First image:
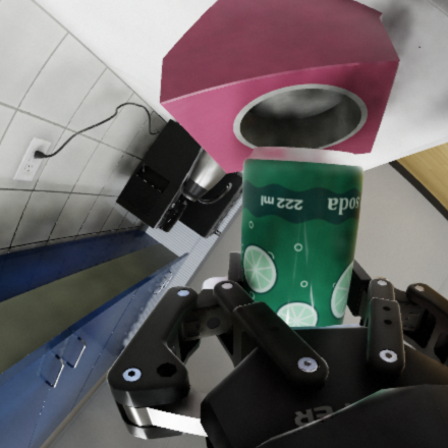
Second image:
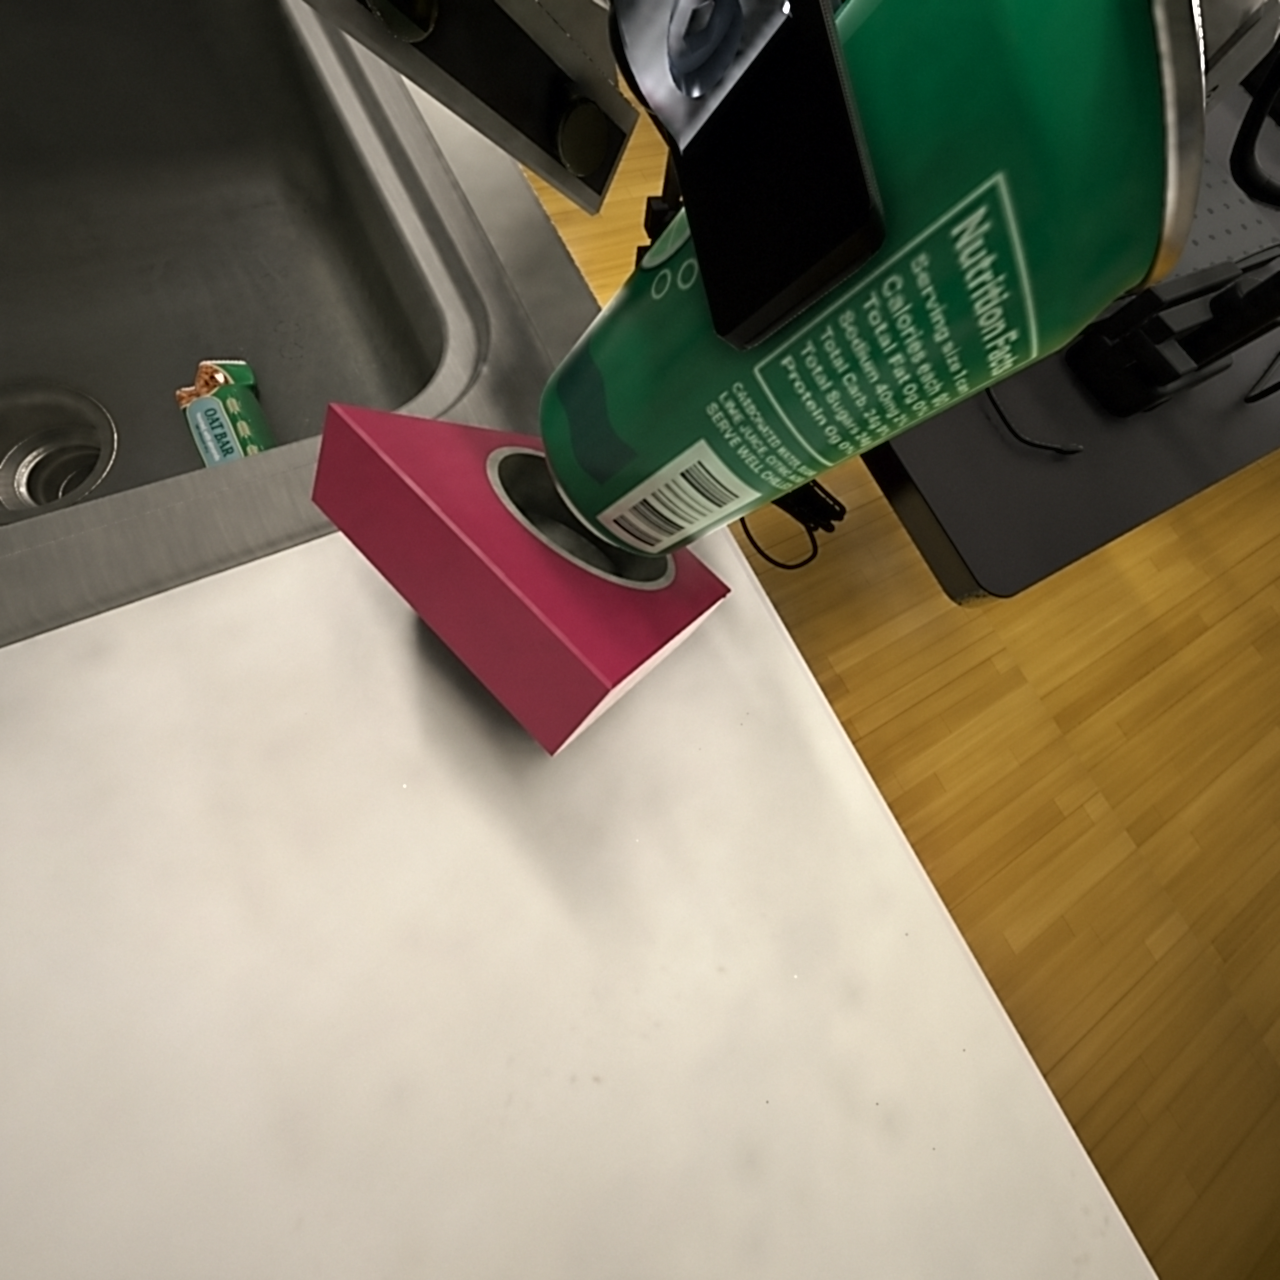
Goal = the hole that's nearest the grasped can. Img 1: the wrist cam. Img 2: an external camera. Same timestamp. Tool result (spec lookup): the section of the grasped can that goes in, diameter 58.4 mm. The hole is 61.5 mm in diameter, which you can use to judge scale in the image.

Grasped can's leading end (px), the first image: (304, 149)
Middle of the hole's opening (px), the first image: (301, 125)
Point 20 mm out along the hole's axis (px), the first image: (307, 160)
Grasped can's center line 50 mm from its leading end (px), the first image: (298, 248)
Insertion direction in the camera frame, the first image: [-0.09, -0.99, 0.11]
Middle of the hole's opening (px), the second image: (591, 514)
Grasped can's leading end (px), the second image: (611, 476)
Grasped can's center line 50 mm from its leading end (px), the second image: (754, 359)
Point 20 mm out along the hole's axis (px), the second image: (624, 461)
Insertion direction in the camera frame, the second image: [-0.56, 0.65, 0.52]
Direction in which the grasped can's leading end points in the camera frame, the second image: [-0.68, 0.25, 0.69]
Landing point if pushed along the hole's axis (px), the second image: (588, 513)
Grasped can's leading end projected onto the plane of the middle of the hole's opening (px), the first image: (299, 124)

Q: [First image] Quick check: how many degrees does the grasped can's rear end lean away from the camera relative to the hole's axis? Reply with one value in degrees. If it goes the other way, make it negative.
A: 23

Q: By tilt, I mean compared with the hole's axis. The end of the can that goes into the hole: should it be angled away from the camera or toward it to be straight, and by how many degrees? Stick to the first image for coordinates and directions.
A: Away from the camera, 23°

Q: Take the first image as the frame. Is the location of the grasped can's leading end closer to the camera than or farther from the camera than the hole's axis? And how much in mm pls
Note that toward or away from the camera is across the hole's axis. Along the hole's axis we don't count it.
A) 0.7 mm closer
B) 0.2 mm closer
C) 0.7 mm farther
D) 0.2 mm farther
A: A

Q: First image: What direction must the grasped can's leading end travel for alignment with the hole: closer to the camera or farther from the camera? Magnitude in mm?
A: Farther, 0.7 mm

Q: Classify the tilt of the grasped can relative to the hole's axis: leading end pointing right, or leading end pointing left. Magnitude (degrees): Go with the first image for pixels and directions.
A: Right, 12 degrees
